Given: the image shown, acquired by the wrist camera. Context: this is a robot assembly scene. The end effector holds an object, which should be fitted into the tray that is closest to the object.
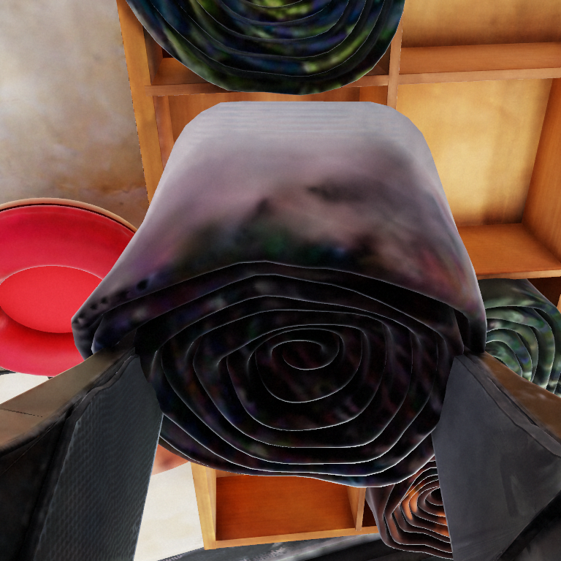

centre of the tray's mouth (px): (276, 199)
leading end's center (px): (298, 220)
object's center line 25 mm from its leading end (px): (296, 270)
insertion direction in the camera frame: [-0.08, -0.53, 0.84]
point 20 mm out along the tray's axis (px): (280, 222)
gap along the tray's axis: 34.2 mm
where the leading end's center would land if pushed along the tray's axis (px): (288, 180)
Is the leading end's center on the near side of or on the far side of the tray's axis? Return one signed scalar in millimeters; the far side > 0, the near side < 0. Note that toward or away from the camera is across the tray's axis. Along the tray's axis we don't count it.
-6.5
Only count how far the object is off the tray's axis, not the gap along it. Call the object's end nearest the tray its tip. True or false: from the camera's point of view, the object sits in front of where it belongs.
True
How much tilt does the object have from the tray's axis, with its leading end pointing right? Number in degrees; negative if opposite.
9
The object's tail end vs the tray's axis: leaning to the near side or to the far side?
far side
